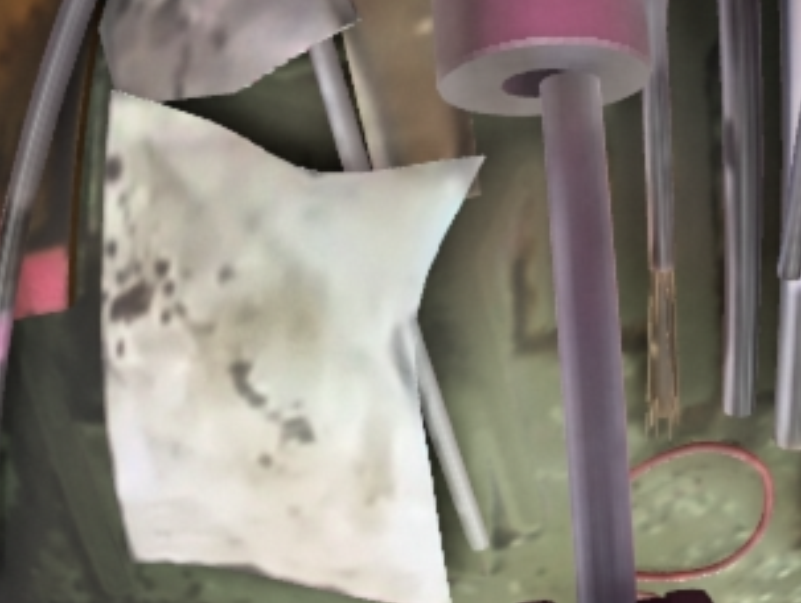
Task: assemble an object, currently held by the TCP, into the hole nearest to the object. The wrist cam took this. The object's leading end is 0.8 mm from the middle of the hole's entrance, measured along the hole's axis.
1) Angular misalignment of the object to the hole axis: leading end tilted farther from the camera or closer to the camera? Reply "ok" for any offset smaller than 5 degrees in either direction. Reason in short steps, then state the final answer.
Leading end at [569, 82]
30 mm back along its center line: [599, 442]
If it were straight, that would be at [598, 442]
The difference has a component of 0.7 px closer to the camera
At about 1.58 px/mm, that's 0.7 / 1.58 = 0.4 mm
Its back end leans asin(0.4 / 30) = 1° that way, so its leading end points farther from the camera
=> ok

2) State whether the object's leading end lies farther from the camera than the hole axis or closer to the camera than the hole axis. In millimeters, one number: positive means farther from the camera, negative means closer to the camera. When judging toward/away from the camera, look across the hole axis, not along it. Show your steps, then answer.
Leading end at [569, 82], hole at [544, 83]
Gap along the axis ≈ 0.8 mm
Pushed straight in, it lands at [568, 73]
Its miss has a component of 8.6 px closer to the camera
Scale that way ≈ 4.01 px/mm
Offset = 8.6 / 4.01 = 2.1 mm
=> -2.1

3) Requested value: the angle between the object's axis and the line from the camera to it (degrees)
69
